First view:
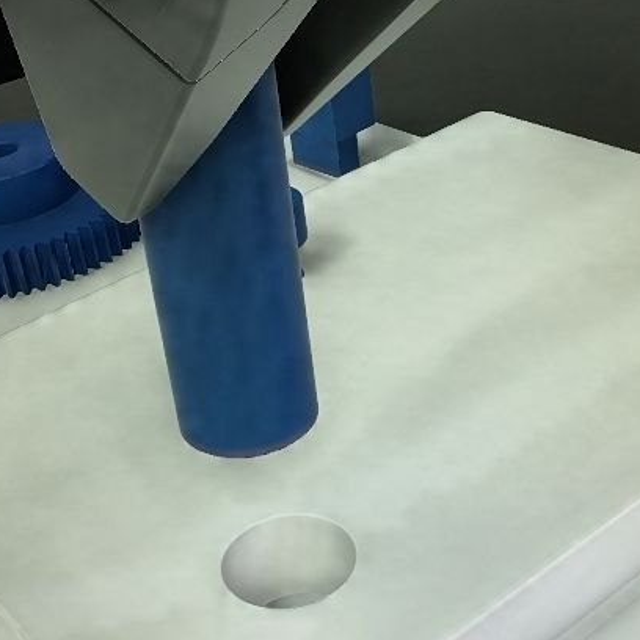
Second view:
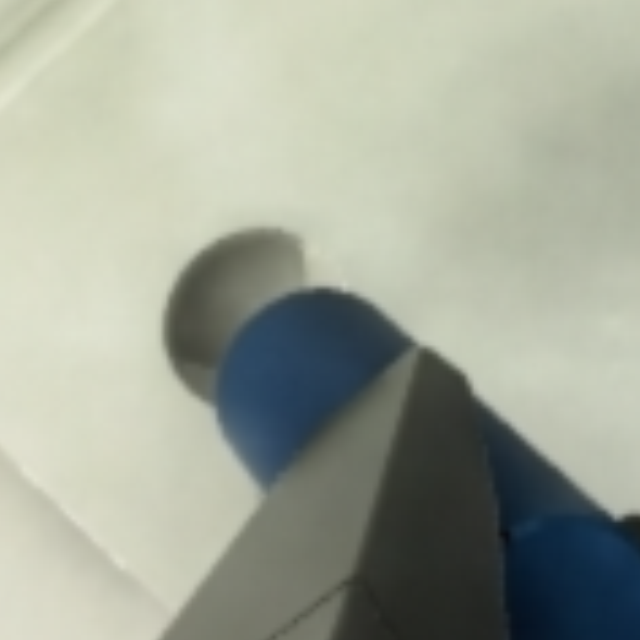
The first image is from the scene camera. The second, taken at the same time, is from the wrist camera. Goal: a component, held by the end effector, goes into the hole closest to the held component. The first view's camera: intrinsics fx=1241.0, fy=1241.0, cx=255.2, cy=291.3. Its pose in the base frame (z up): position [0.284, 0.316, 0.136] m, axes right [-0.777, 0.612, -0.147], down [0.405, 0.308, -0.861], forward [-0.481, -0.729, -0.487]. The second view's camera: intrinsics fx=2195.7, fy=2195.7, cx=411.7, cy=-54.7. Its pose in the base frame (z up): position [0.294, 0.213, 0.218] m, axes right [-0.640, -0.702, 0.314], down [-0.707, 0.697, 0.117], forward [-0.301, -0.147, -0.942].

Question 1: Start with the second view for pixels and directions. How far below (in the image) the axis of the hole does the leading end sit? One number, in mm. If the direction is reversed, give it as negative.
-1.4
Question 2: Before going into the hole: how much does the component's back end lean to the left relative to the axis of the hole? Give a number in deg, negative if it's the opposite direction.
-1.2
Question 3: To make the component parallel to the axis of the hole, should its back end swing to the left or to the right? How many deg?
Left, 1.2 degrees
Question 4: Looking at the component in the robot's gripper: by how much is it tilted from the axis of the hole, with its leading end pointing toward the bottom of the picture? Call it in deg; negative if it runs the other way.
-0.8
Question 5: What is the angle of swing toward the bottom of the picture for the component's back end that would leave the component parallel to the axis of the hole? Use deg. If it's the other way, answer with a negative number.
-0.8
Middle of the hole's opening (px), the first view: (288, 558)
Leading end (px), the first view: (249, 418)
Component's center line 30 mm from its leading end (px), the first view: (210, 179)
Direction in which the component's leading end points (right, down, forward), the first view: [0.13, 0.87, 0.47]
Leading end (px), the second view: (310, 384)
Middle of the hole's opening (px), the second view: (257, 321)
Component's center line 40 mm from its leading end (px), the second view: (495, 586)
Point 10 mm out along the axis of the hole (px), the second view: (286, 354)
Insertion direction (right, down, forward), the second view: [-0.31, -0.12, 0.94]
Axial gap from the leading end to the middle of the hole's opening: 22.5 mm
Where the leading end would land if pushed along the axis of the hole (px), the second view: (242, 307)
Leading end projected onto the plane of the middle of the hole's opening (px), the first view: (276, 566)
